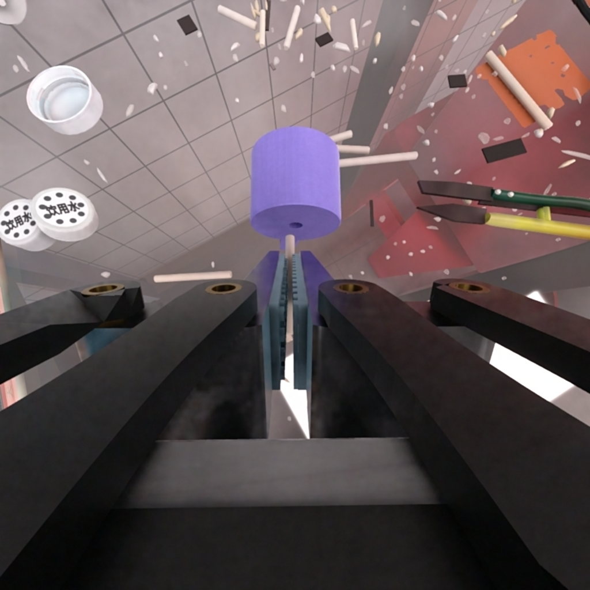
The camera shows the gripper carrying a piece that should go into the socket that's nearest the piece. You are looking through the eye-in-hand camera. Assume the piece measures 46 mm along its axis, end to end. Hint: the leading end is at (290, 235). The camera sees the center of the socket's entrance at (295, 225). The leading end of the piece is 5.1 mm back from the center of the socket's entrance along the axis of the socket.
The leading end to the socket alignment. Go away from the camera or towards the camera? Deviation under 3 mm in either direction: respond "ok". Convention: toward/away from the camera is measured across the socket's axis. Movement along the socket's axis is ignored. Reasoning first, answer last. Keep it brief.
Leading end at (290, 235), socket at (295, 225)
Gap along the axis ≈ 5.1 mm
Pushed straight in, it lands at (290, 225)
Its miss has a component of 0.0 px towards the camera
Scale that way ≈ 0.84 px/mm
Offset = 0.0 / 0.84 = 0.0 mm
So: ok

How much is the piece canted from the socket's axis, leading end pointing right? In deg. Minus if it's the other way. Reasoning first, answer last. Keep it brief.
Leading end at (290, 235)
30 mm back along its center line: (290, 298)
If it were straight, that would be at (290, 299)
The difference has a component of 0.1 px right
At about 2.22 px/mm, that's 0.1 / 2.22 = 0.0 mm
Its rear end leans asin(0.0 / 30) = 0° that way
So: 0
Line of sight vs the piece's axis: 65°
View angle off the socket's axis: 67°
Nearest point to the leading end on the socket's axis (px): (295, 235)
